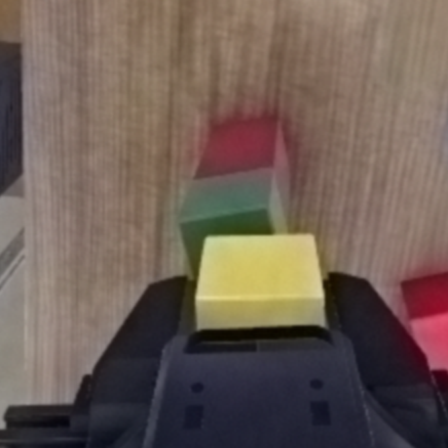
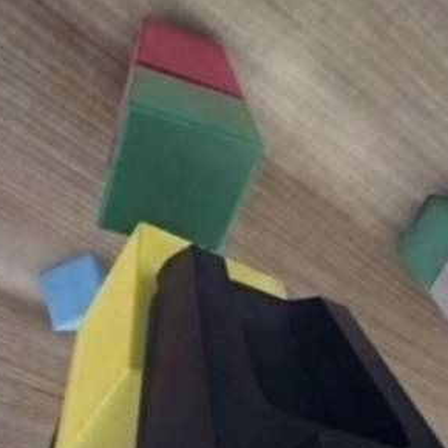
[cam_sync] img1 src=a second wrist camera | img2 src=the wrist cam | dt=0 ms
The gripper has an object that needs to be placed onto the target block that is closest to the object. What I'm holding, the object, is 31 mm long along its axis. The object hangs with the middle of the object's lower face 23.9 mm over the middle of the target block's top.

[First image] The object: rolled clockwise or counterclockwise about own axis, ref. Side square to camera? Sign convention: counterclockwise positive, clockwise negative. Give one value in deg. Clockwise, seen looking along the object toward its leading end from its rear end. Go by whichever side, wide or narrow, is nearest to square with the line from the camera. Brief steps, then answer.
Across its leading end, its midline runs from [207, 284] to [314, 282]
Square to the camera, that would run from [207, 283] to [314, 283]
So it's rolled about 1° counterclockwise
Final answer: 1
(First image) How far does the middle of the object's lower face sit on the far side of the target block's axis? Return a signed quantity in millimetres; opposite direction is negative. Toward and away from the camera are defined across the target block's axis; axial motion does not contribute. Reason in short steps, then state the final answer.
The first image: leading end at [260, 283], target block at [232, 254]
The second image: leading end at [176, 304], target block at [176, 190]
Let g be the gap along the axis, d the offset away from the first image's camera, and s the offset to the right in the first image
s ≈ 9.4 mm
In the first image it looks 5.8 mm out along the axis: 0.51 g + 0.86 d - 0.04 s = 5.8
In the second image it looks 21.1 mm out along the axis: 0.45 g - 0.57 d + 0.69 s = 21.1
Solving: g = 23.7 mm, d = -6.9 mm
Final answer: -6.9
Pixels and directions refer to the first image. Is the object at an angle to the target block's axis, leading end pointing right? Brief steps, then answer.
Leading end at [260, 283]
10 mm back along its center line: [260, 303]
If it were straight, that would be at [258, 305]
The difference has a component of 2.3 px right
At about 3.92 px/mm, that's 2.3 / 3.92 = 0.6 mm
Its rear end leans asin(0.6 / 10) = 3° that way, so its leading end points left
Final answer: no
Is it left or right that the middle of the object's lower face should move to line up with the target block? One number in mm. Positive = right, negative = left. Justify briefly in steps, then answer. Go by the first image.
Leading end at [260, 283], target block at [232, 254]
Gap along the axis ≈ 23.9 mm
Pushed straight on, it lands at [265, 239]
Its miss has a component of 30.7 px right
Scale that way ≈ 3.27 px/mm
Offset = 30.7 / 3.27 = 9.4 mm
Final answer: -9.4
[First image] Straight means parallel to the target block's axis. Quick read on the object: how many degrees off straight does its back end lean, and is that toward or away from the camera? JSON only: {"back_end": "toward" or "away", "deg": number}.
{"back_end": "toward", "deg": 2}
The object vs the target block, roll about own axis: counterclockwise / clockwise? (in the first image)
clockwise
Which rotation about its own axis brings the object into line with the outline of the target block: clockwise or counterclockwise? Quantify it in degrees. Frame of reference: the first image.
counterclockwise, 11°
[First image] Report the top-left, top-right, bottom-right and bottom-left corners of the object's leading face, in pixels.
[205, 235], [313, 233], [314, 329], [210, 331]
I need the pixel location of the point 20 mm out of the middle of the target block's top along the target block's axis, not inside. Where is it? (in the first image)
[224, 291]
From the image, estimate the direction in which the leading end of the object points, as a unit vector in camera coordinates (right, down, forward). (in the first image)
[0.02, -0.21, 0.98]
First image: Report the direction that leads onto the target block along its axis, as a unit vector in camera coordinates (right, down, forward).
[0.08, -0.24, 0.97]
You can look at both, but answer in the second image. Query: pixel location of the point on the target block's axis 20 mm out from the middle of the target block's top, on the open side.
[177, 241]
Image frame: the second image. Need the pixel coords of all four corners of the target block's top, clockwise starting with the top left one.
[125, 101], [268, 146], [216, 261], [94, 230]
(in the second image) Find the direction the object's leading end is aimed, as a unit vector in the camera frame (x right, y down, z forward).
[-0.01, -0.68, 0.73]
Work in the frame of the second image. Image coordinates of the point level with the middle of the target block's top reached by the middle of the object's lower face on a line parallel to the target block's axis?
[175, 237]
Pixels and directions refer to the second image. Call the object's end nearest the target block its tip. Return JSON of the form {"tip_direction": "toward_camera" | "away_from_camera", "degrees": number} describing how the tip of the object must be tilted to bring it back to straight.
{"tip_direction": "away_from_camera", "degrees": 4}
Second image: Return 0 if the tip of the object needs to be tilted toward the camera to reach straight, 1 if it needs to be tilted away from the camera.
1
